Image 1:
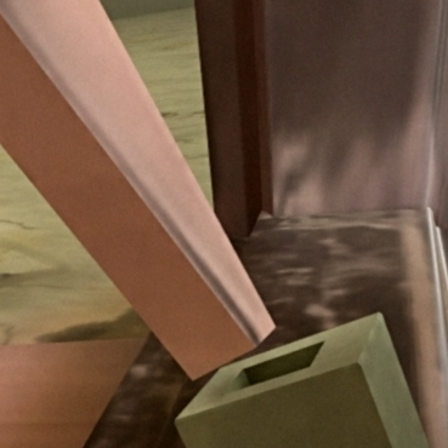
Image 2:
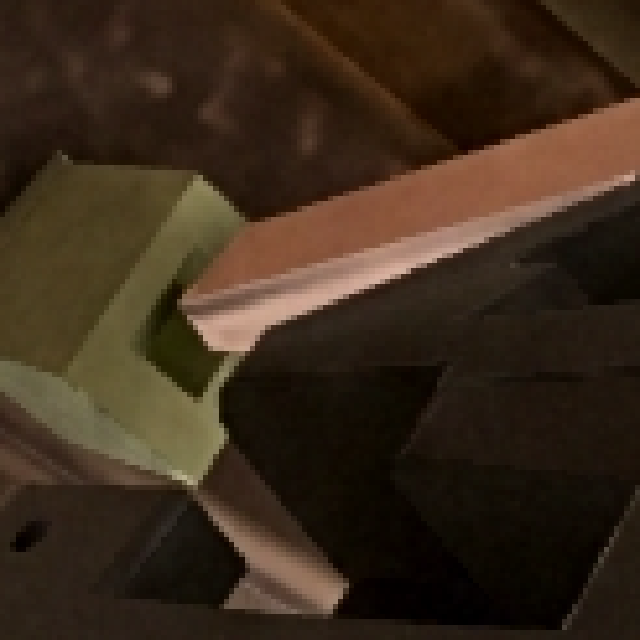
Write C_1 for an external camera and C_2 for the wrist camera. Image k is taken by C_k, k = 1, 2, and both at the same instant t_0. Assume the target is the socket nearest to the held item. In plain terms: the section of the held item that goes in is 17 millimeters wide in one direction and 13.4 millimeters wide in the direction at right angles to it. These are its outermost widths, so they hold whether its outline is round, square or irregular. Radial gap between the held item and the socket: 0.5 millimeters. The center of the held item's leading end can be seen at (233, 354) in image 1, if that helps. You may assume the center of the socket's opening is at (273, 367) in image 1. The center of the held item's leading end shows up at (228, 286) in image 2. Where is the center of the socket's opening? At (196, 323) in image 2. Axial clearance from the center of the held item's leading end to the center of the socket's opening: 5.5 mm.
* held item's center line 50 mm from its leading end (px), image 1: (74, 116)
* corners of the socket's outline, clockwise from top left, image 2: (195, 243), (260, 302), (197, 403), (128, 345)
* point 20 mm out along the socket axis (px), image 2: (275, 338)
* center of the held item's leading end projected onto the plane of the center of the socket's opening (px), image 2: (207, 283)
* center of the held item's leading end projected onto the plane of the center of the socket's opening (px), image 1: (244, 380)

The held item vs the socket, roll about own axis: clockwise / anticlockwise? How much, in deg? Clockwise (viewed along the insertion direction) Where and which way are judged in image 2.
clockwise, 14°

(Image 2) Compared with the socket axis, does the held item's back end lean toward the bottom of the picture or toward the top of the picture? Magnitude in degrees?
up, 9°

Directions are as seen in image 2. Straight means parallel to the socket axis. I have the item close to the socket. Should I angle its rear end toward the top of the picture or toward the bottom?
Bottom

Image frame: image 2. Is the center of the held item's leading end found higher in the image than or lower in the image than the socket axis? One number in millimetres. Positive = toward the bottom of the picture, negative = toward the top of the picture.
-6

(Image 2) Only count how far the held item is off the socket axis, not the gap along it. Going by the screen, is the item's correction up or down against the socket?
The correction is down on the screen.

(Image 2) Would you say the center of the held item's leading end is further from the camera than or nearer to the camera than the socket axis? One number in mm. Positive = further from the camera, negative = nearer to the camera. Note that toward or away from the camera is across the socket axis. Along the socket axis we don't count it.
+1

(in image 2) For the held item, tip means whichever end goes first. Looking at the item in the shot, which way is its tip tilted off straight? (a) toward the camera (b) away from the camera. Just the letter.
a

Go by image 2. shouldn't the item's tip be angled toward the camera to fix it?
no

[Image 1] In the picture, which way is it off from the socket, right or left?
left

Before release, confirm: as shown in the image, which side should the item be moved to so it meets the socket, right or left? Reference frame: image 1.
Right
